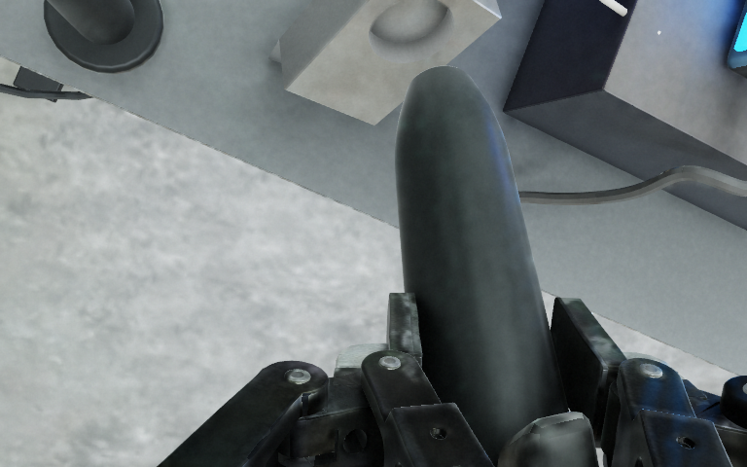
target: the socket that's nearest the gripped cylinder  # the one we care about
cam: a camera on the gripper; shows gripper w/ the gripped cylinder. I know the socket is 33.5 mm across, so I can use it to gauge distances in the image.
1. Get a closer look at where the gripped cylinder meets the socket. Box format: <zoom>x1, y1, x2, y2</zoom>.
<zoom>220, 0, 660, 440</zoom>
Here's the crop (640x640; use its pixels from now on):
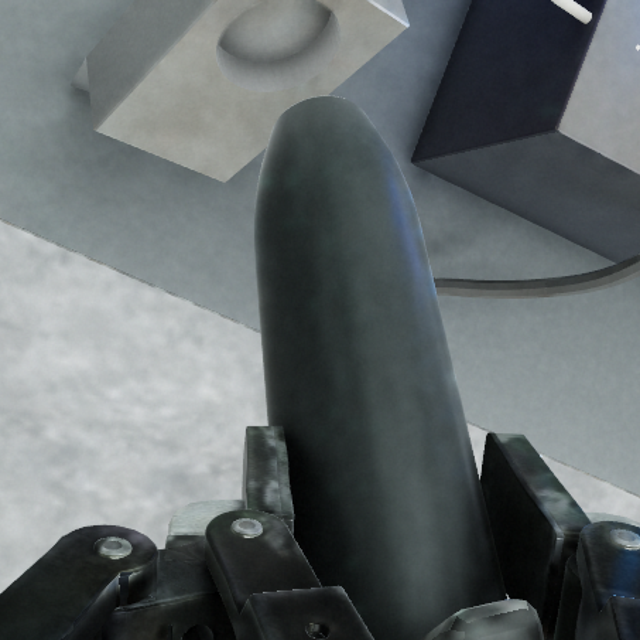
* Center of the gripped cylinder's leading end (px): (319, 130)
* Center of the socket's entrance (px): (278, 46)
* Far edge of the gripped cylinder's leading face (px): (326, 164)
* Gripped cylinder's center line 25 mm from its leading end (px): (330, 202)
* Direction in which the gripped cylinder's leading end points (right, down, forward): [-0.05, -0.83, 0.56]
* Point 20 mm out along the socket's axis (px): (291, 104)
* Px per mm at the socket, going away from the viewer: 2.7
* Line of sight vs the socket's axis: 46°
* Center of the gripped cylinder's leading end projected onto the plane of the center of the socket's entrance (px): (301, 57)
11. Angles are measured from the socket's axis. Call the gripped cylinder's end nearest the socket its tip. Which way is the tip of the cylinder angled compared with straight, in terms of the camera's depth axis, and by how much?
Away from the camera, 8°
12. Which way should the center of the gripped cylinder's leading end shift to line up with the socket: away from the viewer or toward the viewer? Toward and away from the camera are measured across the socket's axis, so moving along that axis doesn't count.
Toward
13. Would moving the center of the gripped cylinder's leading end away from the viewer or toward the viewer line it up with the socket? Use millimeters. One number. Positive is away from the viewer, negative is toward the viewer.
-6.1
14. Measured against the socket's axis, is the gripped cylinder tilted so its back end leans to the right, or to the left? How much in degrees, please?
3° left
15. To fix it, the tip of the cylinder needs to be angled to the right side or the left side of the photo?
It needs to be angled to the left side.
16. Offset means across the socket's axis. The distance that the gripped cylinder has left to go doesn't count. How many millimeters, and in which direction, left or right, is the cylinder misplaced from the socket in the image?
5.2 mm, right
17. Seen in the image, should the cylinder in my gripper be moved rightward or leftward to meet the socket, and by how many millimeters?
Leftward, 5.2 mm
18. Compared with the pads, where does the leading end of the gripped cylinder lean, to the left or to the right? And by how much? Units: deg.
4° left
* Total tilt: 9°
